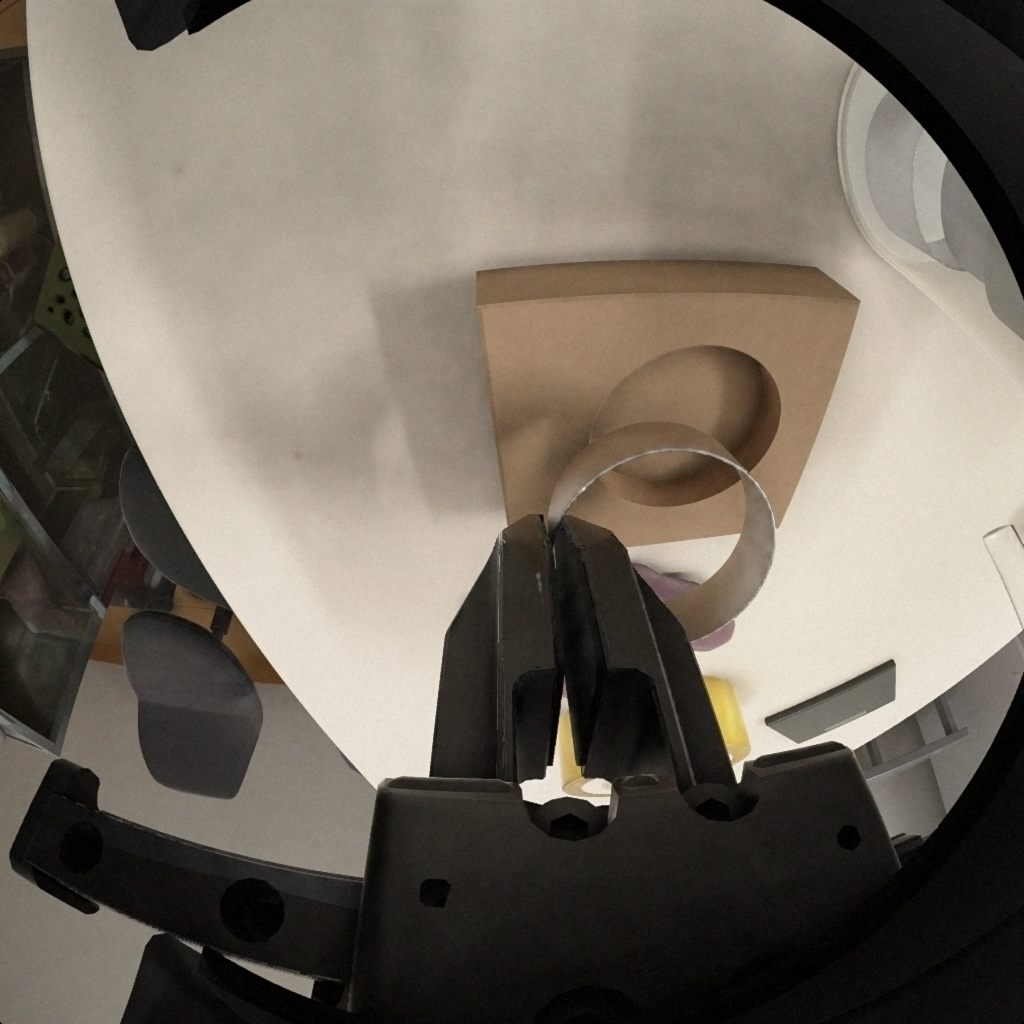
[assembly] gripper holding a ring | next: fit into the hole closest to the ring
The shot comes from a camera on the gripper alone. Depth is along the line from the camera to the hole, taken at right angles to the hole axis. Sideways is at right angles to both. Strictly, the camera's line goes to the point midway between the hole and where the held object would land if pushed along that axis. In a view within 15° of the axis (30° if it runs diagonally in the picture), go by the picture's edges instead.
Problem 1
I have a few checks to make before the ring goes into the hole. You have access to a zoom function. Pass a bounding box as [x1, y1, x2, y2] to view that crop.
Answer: [350, 140, 840, 630]
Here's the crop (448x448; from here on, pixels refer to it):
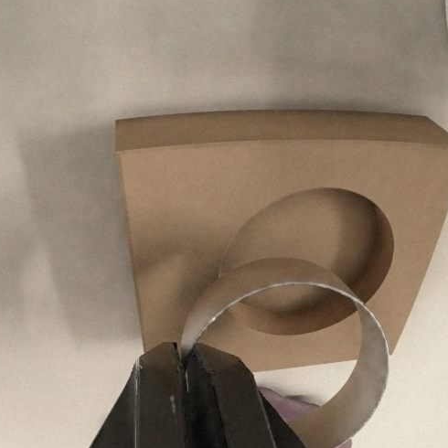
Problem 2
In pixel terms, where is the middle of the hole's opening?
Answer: (310, 270)
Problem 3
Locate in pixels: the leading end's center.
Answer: (275, 348)
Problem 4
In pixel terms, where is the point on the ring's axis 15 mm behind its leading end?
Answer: (287, 380)
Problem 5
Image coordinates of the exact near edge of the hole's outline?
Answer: (283, 196)
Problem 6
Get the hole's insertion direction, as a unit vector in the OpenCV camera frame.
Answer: [-0.06, -0.73, 0.68]
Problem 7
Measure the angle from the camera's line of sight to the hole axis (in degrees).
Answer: 44.3°
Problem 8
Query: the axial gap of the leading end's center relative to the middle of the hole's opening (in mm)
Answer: 17.3 mm
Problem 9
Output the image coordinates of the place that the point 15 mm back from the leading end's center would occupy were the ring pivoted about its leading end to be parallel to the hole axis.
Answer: (290, 397)
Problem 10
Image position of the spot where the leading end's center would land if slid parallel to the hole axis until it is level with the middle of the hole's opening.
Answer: (259, 301)
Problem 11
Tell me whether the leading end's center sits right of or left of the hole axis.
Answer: Left
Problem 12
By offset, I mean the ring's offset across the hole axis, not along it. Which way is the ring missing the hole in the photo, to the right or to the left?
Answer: It's missing it to the left.
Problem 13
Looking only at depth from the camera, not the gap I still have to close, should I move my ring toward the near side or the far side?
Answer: Toward the near side.
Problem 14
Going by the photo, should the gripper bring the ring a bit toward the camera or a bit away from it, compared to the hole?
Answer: A bit toward the camera, 3.7 mm.
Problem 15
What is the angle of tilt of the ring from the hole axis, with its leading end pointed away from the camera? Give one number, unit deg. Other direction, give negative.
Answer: +21.8
